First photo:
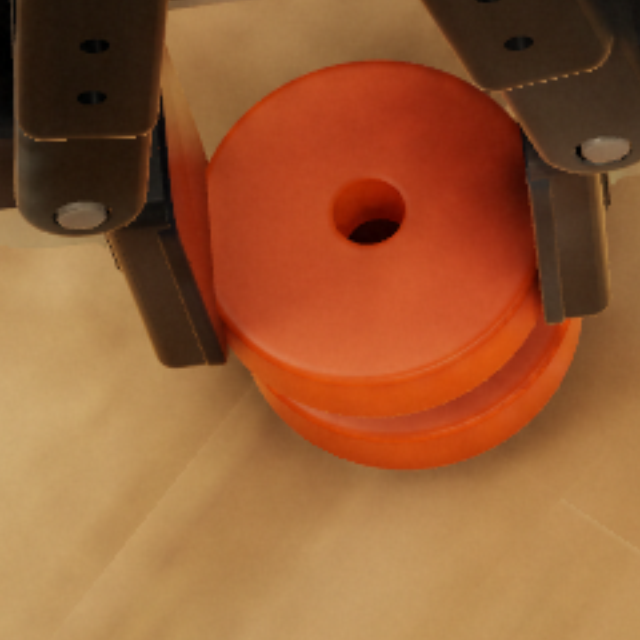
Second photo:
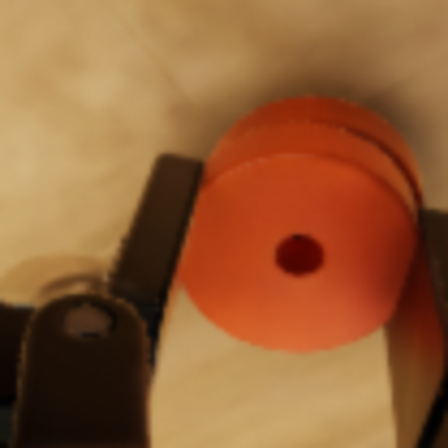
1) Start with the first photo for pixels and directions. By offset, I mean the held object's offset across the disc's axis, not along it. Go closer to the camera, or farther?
Closer.
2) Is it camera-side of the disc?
No.
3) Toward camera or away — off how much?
2 mm away from the camera.
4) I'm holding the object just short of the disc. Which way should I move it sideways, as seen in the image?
Right.
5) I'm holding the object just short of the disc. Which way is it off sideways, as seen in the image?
Left.
